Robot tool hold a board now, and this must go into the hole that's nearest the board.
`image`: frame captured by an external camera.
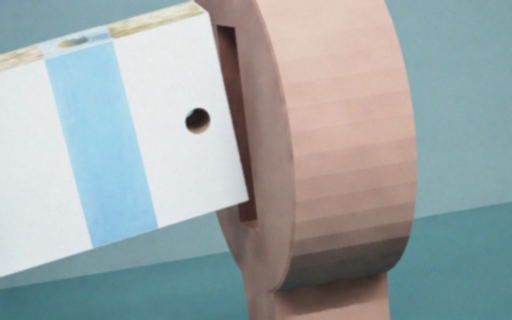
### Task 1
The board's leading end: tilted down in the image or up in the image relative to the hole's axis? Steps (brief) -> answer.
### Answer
Leading end at (220, 100)
50 mm back along its center line: (38, 154)
If it were straight, that would be at (34, 129)
The difference has a component of 25.9 px down in the image
At about 3.9 px/mm, that's 25.9 / 3.9 = 6.6 mm
Its back end leans asin(6.6 / 50) = 8° that way, so its leading end points up in the image
Answer: Up
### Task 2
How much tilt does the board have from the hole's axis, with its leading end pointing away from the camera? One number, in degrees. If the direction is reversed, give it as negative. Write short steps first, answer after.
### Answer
Leading end at (220, 100)
50 mm back along its center line: (38, 154)
If it were straight, that would be at (34, 129)
The difference has a component of 1.5 px away from the camera
At about 0.6 px/mm, that's 1.5 / 0.6 = 2.5 mm
Its back end leans asin(2.5 / 50) = 3° that way, so its leading end points towards the camera
Answer: -3
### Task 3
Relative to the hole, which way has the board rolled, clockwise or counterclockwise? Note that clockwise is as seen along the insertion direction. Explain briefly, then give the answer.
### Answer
Across its leading end, its midline runs from (200, 6) to (240, 191)
Matched to the hole, that would run from (195, 4) to (245, 195)
So it's rolled about 10° clockwise
Answer: Clockwise
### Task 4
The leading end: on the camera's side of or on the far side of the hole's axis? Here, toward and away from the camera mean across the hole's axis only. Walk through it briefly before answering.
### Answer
Leading end at (220, 100), hole at (237, 127)
Gap along the axis ≈ 5.2 mm
Pushed straight in, it lands at (239, 97)
Its miss has a component of 6.8 px towards the camera
Scale that way ≈ 1.01 px/mm
Offset = 6.8 / 1.01 = 6.7 mm
Answer: Camera's side
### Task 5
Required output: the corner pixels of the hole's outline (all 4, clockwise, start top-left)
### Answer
(216, 24), (234, 27), (259, 232), (240, 222)
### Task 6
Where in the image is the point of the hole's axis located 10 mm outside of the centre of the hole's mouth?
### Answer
(201, 133)
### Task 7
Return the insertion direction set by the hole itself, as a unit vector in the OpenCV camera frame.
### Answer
[0.95, -0.15, 0.27]
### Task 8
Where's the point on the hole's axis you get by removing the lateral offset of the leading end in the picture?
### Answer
(218, 130)
